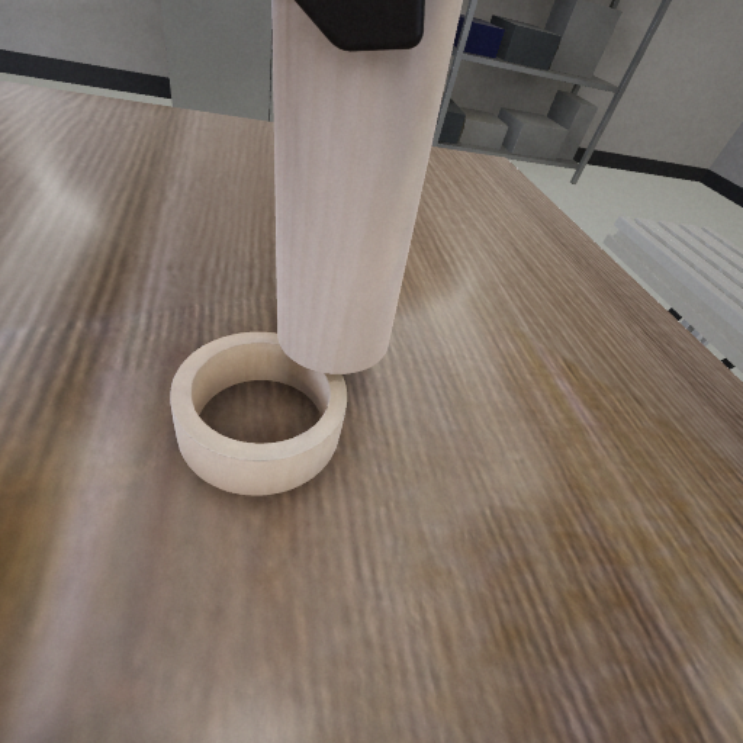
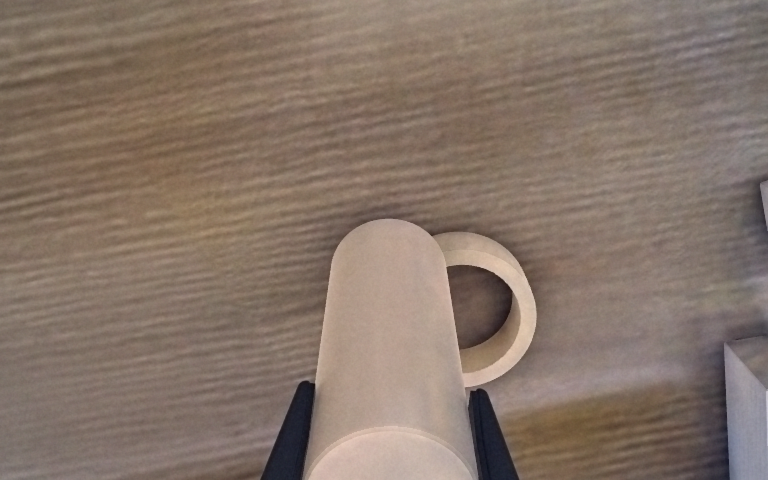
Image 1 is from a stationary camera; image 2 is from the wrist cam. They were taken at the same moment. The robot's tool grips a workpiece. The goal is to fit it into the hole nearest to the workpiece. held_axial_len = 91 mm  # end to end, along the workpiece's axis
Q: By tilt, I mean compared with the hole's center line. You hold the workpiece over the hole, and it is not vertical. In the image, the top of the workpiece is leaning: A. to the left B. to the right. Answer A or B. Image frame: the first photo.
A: A
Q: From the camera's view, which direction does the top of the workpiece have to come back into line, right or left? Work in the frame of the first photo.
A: Right
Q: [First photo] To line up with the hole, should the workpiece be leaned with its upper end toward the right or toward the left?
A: Its upper end should be leaned toward the right.
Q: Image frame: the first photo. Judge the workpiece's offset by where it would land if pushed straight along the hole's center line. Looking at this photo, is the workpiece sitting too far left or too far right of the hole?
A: It's sitting too far right.
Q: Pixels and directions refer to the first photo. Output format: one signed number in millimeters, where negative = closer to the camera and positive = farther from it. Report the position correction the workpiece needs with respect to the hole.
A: -18.9
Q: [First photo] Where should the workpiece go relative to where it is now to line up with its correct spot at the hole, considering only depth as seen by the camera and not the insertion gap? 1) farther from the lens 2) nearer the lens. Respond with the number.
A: 2
